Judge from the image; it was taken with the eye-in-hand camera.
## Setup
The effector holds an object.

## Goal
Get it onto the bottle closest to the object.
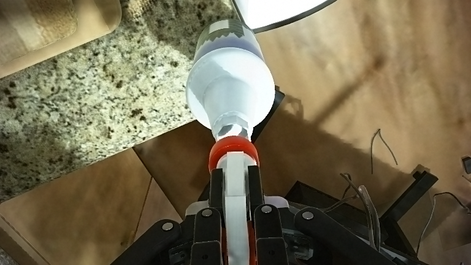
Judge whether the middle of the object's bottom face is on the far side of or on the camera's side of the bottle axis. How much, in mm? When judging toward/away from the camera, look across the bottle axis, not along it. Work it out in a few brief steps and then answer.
Leading end at (233, 158), bottle at (232, 138)
Gap along the axis ≈ 23.7 mm
Pushed straight on, it lands at (232, 141)
Its miss has a component of 2.6 px away from the camera
Scale that way ≈ 1.18 px/mm
Offset = 2.6 / 1.18 = 2.2 mm
=> far side, 2.2 mm
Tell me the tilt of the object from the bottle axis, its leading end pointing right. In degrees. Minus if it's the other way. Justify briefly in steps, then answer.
Leading end at (233, 158)
50 mm back along its center line: (235, 194)
If it were straight, that would be at (236, 205)
The difference has a component of 0.0 px left
At about 1.79 px/mm, that's 0.0 / 1.79 = 0.0 mm
Its rear end leans asin(0.0 / 50) = 0° that way
=> 0
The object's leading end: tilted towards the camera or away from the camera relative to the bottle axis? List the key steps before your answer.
Leading end at (233, 158)
50 mm back along its center line: (235, 194)
If it were straight, that would be at (236, 205)
The difference has a component of 9.8 px towards the camera
At about 1.42 px/mm, that's 9.8 / 1.42 = 6.9 mm
Its rear end leans asin(6.9 / 50) = 8° that way, so its leading end points away from the camera
=> away
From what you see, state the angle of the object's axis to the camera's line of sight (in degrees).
24°
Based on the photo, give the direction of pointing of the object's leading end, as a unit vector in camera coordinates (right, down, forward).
[-0.03, -0.35, 0.94]
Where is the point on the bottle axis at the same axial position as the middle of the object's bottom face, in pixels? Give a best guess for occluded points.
(233, 155)
